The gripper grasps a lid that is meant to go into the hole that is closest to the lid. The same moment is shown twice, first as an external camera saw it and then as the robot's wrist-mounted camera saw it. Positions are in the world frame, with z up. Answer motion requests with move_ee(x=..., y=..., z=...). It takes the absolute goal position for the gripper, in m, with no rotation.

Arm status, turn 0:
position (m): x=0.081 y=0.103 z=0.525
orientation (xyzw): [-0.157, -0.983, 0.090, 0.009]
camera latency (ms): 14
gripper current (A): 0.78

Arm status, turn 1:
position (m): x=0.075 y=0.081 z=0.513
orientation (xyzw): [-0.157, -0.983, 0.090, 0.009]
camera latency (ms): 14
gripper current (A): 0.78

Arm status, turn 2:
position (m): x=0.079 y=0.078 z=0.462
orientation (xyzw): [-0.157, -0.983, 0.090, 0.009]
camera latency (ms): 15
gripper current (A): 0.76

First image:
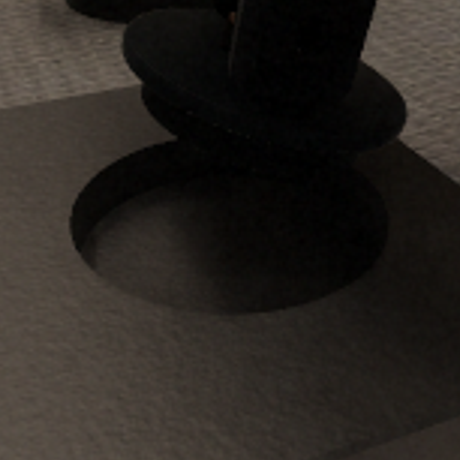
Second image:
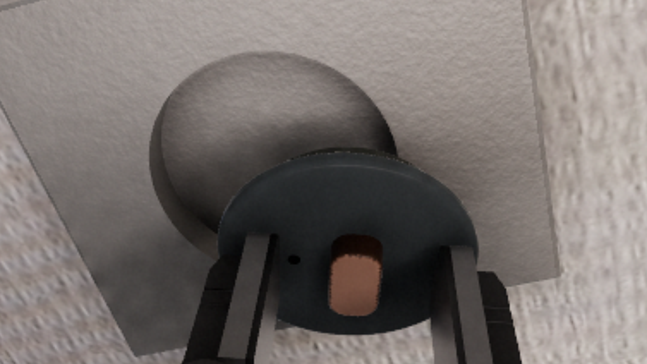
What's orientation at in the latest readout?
[-0.157, -0.983, 0.090, 0.009]
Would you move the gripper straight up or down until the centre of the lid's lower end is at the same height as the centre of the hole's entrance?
move_ee(x=0.079, y=0.078, z=0.452)
